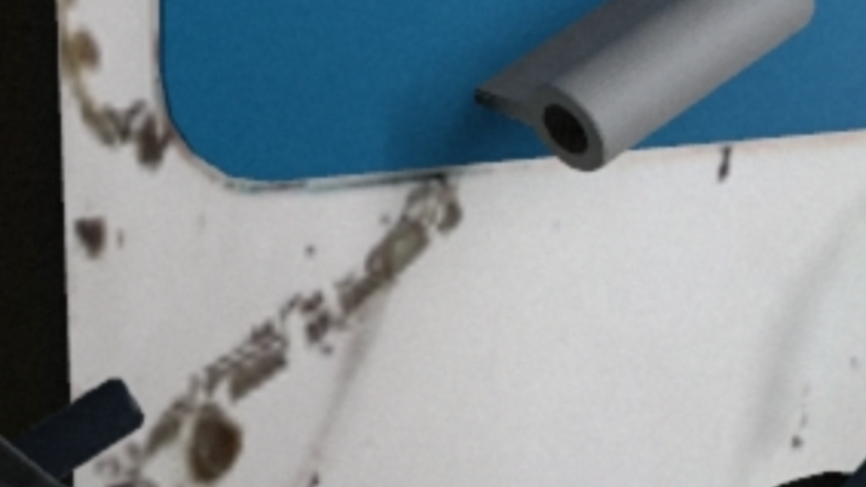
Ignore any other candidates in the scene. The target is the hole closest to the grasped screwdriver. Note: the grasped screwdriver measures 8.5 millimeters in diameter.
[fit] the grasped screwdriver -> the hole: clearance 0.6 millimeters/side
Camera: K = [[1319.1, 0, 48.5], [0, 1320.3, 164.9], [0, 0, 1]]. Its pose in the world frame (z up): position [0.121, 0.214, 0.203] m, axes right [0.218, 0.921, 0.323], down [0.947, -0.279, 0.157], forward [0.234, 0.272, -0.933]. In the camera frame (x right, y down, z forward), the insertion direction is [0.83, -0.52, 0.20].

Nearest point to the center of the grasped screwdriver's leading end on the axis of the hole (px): [140, 419]

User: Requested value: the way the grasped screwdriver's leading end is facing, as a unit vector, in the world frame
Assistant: [-0.33, 0.92, 0.19]

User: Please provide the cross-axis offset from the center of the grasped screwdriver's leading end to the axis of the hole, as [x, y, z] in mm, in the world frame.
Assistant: [5.6, 1.5, -3.7]
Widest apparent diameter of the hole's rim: 60 px
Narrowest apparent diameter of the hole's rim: 31 px

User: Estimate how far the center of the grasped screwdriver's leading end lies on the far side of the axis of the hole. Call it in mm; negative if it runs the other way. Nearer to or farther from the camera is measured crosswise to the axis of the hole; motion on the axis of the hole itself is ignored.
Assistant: -6

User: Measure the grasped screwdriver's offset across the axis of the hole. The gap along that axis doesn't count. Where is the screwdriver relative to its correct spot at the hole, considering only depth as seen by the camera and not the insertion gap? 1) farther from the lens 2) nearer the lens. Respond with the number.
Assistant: 2
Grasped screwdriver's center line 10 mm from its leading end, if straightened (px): [77, 435]
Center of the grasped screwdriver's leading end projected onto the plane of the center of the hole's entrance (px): [568, 102]
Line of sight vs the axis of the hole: 60°
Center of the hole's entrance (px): [565, 129]
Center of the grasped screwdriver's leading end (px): [133, 397]
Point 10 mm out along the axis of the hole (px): [519, 161]

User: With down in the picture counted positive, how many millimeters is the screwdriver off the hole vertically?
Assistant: -3 mm
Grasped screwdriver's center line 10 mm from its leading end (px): [76, 433]

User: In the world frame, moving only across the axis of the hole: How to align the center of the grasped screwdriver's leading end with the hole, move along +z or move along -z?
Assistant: -z

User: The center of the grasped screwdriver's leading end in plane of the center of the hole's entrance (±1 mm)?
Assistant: No

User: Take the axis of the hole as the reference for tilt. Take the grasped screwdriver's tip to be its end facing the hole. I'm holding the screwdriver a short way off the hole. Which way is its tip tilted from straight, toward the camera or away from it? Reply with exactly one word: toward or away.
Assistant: toward

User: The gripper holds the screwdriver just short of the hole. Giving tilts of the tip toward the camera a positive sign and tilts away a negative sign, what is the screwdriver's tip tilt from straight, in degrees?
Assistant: +12°
